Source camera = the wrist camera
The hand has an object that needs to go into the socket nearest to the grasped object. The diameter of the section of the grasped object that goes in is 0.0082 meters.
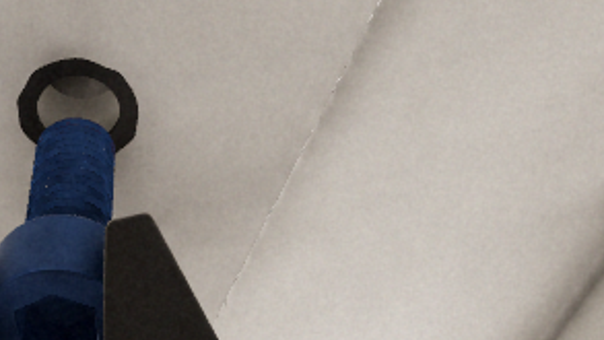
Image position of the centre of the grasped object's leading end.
(75, 148)

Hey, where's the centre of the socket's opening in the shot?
(78, 112)

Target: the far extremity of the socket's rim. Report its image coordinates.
(75, 147)

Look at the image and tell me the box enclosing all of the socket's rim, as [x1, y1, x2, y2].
[36, 76, 119, 146]

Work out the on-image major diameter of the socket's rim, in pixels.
83

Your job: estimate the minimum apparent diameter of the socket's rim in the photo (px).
70

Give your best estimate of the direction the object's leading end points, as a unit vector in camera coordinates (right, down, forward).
[0.06, -0.56, 0.82]

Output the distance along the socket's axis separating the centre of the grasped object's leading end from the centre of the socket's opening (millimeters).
4.7

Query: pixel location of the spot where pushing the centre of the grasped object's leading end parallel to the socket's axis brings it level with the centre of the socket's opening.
(77, 124)

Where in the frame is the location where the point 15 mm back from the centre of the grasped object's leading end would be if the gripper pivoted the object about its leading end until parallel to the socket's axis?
(68, 236)

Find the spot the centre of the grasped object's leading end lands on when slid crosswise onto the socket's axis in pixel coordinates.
(76, 136)

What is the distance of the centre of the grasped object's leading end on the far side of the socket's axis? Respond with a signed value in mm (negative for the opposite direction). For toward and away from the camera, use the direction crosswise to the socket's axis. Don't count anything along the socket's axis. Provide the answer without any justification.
1.5

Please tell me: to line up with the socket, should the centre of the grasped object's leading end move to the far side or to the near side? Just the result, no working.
Near side

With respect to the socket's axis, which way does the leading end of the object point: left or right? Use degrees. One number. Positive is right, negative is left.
1
